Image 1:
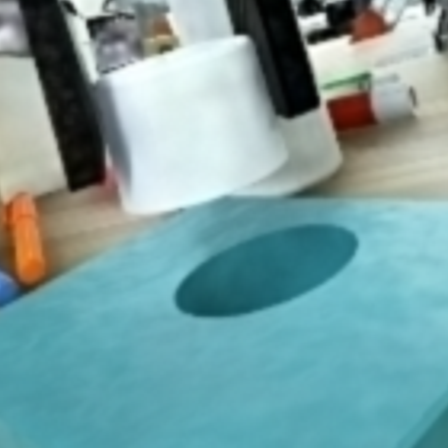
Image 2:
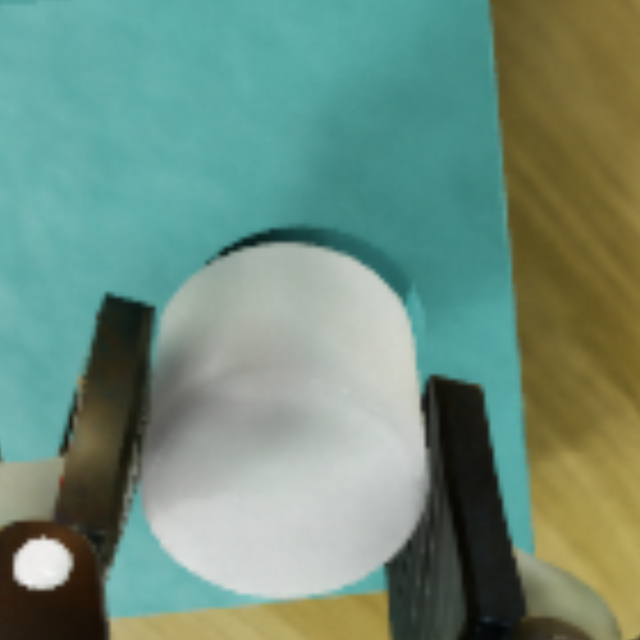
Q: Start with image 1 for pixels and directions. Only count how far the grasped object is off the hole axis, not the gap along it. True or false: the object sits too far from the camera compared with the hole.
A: True
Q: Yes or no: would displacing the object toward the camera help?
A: Yes
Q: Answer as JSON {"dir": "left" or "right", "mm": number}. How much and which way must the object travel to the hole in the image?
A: {"dir": "right", "mm": 6.4}
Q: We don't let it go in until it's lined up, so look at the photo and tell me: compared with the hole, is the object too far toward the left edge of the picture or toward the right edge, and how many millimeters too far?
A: Toward the left edge, 6.4 mm
